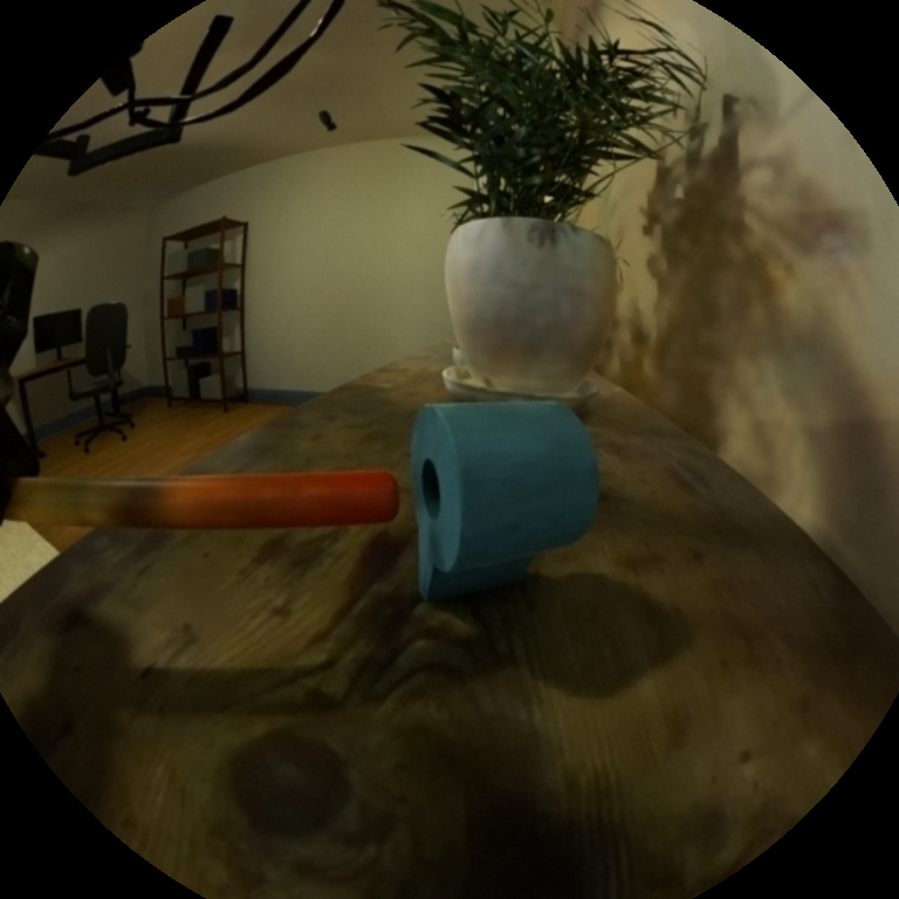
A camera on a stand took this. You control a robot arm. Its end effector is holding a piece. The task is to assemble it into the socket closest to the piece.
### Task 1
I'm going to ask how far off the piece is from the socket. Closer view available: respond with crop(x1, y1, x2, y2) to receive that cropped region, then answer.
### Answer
crop(160, 340, 480, 660)
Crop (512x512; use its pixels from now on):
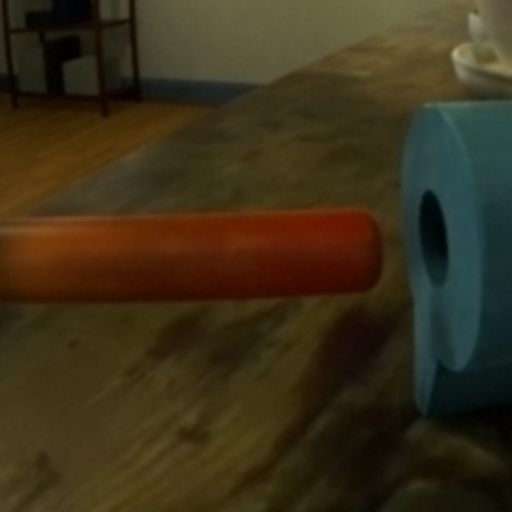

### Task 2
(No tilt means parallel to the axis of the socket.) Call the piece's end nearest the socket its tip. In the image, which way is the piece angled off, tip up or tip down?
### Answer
Tip down

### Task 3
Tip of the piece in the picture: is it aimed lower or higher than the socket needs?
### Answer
lower

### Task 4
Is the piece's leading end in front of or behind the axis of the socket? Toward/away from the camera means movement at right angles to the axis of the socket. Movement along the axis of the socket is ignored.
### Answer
Behind

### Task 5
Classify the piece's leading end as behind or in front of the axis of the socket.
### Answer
Behind

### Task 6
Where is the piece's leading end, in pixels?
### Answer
(379, 249)

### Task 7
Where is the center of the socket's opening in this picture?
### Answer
(432, 239)

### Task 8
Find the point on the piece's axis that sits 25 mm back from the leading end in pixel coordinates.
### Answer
(201, 257)

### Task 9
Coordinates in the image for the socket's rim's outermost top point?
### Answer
(427, 189)

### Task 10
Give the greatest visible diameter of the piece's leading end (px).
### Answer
78 px

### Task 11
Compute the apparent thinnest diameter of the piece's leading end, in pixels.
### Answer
15 px

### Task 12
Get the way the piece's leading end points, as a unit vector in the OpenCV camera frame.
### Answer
[0.94, -0.03, 0.34]
